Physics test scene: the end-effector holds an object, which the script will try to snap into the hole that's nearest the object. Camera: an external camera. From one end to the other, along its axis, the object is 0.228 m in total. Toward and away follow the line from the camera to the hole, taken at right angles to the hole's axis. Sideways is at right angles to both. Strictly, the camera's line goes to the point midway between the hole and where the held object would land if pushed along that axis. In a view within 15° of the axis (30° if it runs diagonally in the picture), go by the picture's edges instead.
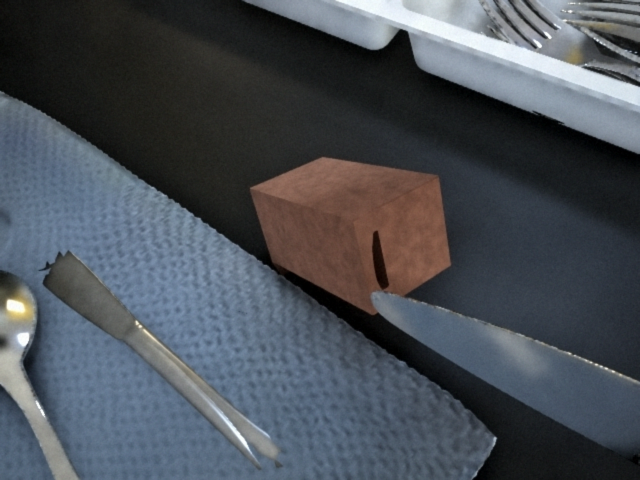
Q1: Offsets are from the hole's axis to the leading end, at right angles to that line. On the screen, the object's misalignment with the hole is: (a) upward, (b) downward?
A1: (b) downward

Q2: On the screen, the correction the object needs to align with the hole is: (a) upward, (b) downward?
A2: (a) upward

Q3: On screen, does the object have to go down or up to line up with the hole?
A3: Up
